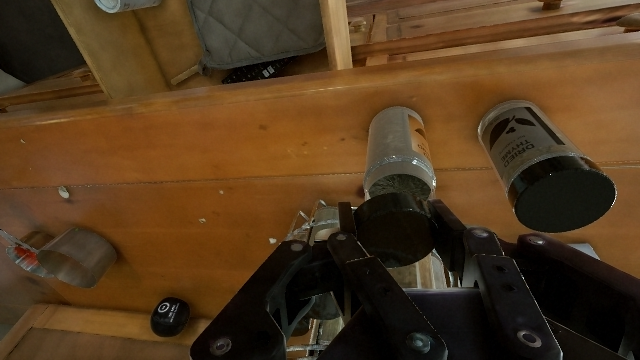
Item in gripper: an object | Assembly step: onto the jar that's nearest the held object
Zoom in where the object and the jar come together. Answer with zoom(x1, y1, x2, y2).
zoom(310, 110, 480, 280)
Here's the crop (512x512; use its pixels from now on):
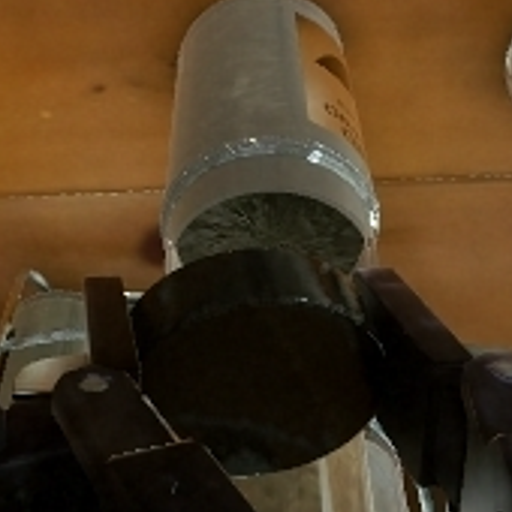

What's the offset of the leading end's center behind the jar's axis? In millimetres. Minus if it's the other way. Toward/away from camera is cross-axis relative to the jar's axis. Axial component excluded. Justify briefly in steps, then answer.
Leading end at (242, 343), jar at (268, 270)
Gap along the axis ≈ 18.8 mm
Pushed straight on, it lands at (241, 274)
Its miss has a component of 3.6 px away from the viewer
Scale that way ≈ 3.92 px/mm
Offset = 3.6 / 3.92 = 0.9 mm
Answer: 0.9

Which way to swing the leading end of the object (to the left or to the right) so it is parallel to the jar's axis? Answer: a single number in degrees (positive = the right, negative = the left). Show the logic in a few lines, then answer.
Leading end at (242, 343)
10 mm back along its center line: (252, 384)
If it were straight, that would be at (242, 384)
The difference has a component of 10.0 px to the right
At about 6.04 px/mm, that's 10.0 / 6.04 = 1.7 mm
Its back end leans asin(1.7 / 10) = 10° that way, so its leading end points to the left
Answer: 10

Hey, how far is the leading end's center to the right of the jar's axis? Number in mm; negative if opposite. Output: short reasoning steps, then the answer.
Leading end at (242, 343), jar at (268, 270)
Gap along the axis ≈ 18.8 mm
Pushed straight on, it lands at (241, 274)
Its miss has a component of 27.4 px to the left
Scale that way ≈ 5.29 px/mm
Offset = 27.4 / 5.29 = 5.2 mm
Answer: -5.2
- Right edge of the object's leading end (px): (368, 328)
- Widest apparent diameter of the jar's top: 214 px
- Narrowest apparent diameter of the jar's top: 158 px
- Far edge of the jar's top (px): (270, 345)
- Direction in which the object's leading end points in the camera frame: [0.01, -0.59, 0.81]
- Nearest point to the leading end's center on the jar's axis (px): (272, 339)
